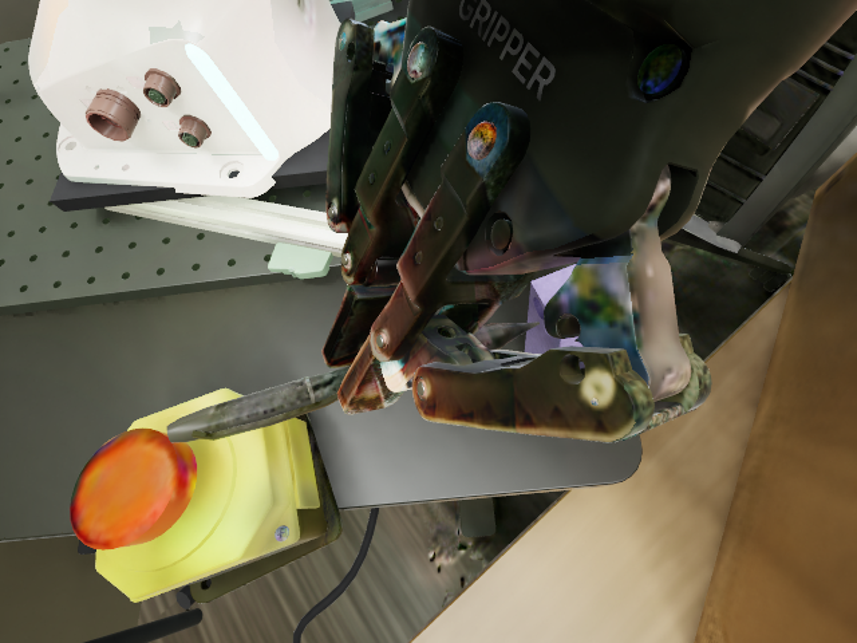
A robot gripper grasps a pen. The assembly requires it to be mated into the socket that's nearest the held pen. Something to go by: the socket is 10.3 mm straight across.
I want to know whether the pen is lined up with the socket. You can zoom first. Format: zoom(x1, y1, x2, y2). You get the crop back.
zoom(450, 230, 590, 370)
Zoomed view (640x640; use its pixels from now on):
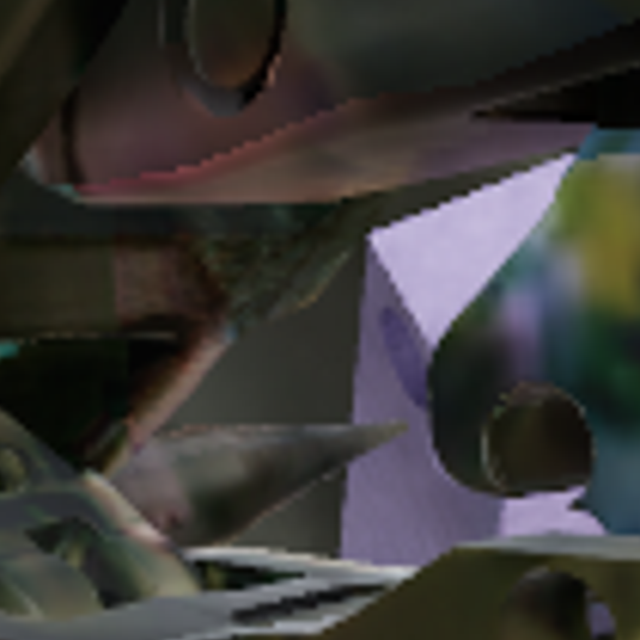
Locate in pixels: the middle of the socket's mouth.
(404, 358)
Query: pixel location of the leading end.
(403, 426)
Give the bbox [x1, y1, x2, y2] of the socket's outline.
[380, 306, 430, 409]
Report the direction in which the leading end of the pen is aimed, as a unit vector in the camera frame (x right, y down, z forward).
[0.90, -0.24, 0.36]
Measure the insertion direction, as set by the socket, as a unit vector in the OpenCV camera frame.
[0.93, -0.36, 0.03]
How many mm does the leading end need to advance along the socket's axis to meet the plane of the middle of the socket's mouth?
2.8 mm
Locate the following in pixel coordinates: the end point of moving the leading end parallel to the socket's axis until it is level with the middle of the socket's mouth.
(431, 415)
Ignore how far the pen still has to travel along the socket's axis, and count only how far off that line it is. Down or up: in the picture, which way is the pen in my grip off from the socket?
down
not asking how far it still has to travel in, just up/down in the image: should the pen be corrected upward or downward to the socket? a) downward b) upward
b
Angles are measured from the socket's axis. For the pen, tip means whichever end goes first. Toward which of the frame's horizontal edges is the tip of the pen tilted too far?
Toward the bottom edge
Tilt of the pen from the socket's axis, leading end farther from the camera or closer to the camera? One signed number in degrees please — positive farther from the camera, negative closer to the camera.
20
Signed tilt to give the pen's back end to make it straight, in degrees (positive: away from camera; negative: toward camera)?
+20°
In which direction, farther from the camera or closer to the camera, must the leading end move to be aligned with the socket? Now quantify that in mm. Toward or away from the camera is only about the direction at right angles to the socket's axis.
1.1 mm farther
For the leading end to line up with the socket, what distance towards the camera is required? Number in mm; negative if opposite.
-1.1
